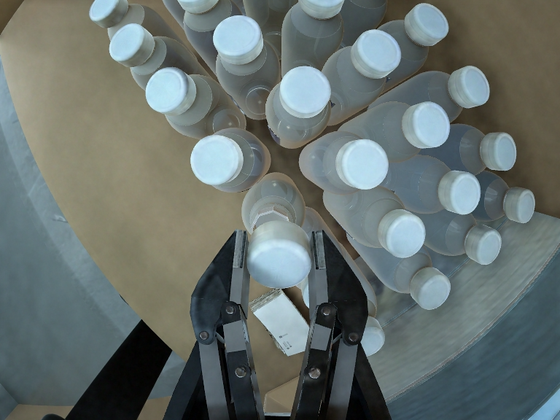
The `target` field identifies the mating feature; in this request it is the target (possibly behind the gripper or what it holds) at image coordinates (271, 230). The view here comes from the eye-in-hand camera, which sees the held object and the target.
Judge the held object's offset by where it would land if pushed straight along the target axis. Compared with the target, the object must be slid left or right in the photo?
Left

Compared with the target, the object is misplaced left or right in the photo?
Right

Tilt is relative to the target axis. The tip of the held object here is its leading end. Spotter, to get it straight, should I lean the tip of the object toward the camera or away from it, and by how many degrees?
Away from the camera, 19.2°

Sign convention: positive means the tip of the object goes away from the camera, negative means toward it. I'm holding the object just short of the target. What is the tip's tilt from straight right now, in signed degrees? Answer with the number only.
-19.2

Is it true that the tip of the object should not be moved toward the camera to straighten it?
Yes
